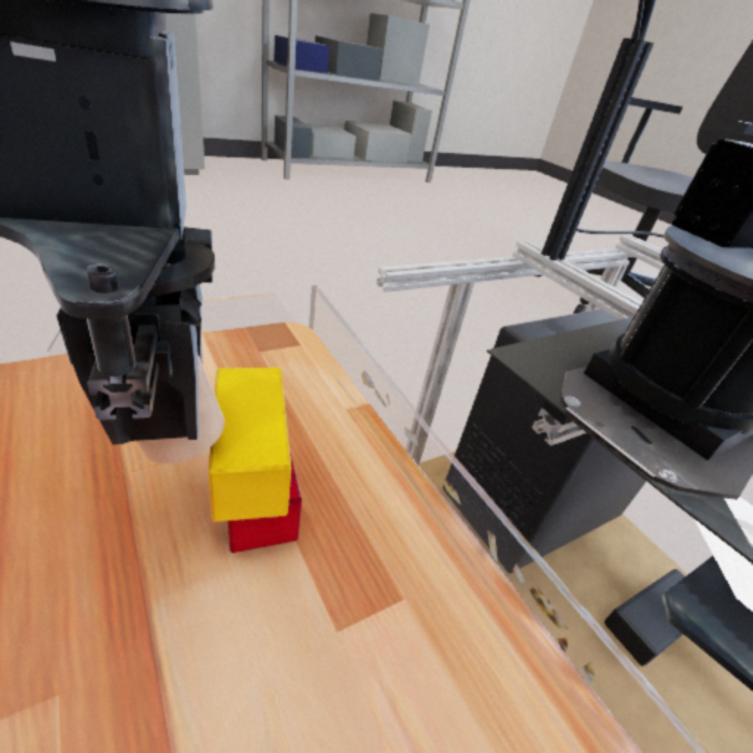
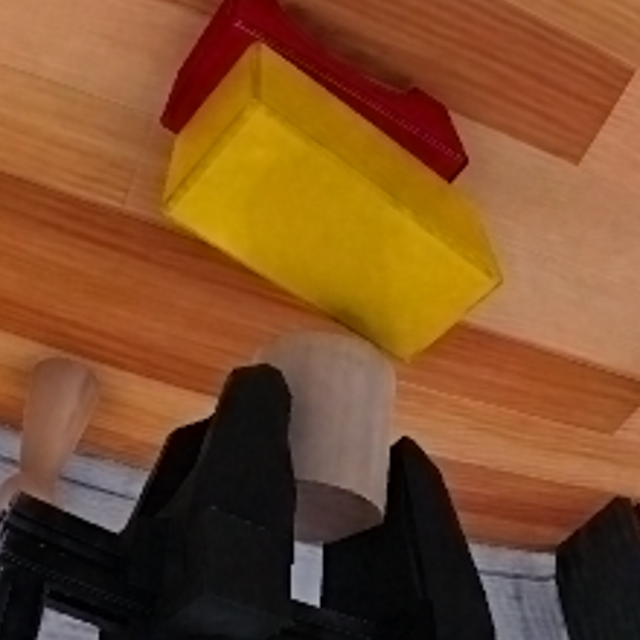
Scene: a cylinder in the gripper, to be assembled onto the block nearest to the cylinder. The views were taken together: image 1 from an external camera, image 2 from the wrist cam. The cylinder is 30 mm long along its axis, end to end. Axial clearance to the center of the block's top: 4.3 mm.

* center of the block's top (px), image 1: (250, 411)
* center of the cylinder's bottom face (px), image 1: (183, 431)
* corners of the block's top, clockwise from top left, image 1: (215, 366), (281, 366), (292, 466), (207, 471)
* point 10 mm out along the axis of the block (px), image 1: (249, 391)
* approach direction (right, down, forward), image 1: [-0.15, 0.80, 0.59]
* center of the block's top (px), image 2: (340, 251)
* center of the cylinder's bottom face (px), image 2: (322, 375)
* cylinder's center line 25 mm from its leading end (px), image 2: (305, 488)
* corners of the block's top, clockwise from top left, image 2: (254, 97), (507, 283), (405, 368), (156, 214)
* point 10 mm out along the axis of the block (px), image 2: (344, 286)
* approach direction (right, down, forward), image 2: [0.03, -0.53, 0.85]
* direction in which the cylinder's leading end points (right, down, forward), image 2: [0.17, -0.68, 0.72]
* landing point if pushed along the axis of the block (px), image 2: (322, 360)
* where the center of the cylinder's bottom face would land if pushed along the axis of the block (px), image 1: (184, 440)
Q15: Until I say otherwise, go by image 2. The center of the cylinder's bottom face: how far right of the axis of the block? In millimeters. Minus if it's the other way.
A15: -4.9
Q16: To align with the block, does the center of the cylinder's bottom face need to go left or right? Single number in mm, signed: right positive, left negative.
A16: +4.9
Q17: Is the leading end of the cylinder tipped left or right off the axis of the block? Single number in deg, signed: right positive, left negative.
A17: +9
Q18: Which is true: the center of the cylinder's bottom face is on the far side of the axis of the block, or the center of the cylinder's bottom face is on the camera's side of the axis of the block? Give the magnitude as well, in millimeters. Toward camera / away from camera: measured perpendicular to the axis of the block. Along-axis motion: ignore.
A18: far side, 26.9 mm
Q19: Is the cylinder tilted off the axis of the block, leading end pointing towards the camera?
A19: yes
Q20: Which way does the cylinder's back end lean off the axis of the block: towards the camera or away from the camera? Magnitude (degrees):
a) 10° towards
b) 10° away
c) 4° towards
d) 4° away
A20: b
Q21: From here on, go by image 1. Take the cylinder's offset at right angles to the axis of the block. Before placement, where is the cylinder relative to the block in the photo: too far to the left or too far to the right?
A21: It's too far to the left.
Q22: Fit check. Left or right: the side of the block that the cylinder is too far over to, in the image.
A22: Left
